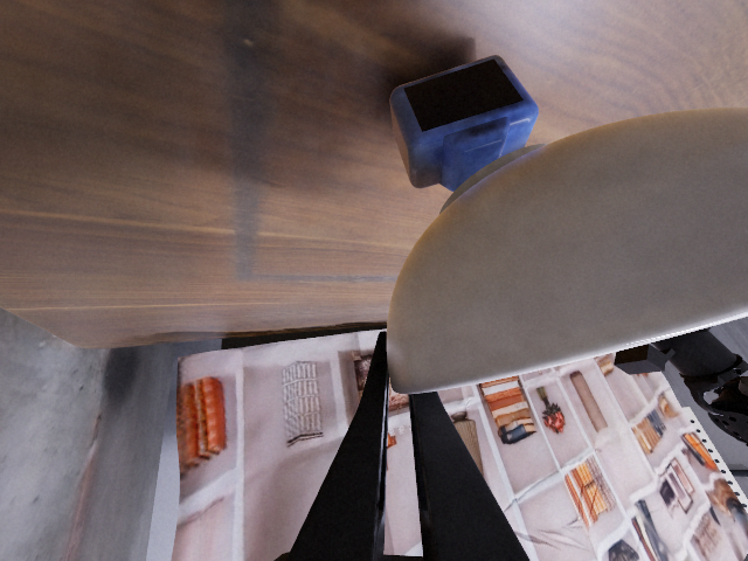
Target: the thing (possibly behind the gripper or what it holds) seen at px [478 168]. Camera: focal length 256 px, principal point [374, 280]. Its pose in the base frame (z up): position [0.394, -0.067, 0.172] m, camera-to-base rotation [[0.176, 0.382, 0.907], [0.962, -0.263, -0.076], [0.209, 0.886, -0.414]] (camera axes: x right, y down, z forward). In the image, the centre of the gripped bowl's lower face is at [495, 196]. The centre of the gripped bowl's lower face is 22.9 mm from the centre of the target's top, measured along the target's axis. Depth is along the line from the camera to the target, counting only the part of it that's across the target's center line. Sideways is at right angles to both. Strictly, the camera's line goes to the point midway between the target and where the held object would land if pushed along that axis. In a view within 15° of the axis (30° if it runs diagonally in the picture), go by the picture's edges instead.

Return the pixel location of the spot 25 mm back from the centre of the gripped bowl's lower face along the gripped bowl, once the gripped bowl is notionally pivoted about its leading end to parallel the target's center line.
[519, 241]
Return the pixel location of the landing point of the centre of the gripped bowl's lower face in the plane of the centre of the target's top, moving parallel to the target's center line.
[476, 161]
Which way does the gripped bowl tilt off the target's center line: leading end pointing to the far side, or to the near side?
Near side
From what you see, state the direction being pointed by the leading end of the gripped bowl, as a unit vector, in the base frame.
[-0.10, -0.08, -0.99]
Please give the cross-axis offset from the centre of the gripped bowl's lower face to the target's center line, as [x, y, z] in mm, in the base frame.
[4.8, 1.7, 0.0]
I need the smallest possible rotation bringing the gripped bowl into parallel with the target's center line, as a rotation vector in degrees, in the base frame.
[5, -5, 0]
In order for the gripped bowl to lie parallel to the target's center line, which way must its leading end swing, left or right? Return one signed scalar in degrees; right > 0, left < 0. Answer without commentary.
2
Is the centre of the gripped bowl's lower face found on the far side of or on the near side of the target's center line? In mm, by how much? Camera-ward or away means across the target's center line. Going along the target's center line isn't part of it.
5.0 mm to the near side
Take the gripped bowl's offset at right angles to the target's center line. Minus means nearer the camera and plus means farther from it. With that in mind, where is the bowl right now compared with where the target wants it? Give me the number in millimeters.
-5.0 mm
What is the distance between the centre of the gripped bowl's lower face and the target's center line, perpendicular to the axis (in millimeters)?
5.1
